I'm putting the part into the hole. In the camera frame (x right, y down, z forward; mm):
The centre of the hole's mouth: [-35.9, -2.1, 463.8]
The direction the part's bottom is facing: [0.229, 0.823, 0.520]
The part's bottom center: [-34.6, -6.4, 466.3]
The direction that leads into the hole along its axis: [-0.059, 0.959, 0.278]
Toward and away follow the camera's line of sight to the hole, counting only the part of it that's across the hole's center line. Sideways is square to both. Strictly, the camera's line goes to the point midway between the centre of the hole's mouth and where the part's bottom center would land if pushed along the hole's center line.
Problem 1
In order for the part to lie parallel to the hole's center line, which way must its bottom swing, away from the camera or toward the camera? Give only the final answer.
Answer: Toward

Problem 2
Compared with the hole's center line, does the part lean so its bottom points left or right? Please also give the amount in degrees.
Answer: 17.5 degrees right

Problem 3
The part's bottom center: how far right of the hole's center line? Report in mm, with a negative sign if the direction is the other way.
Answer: 1

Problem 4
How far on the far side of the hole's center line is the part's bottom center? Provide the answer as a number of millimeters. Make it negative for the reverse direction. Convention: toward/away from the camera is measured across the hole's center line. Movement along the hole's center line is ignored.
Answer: 4
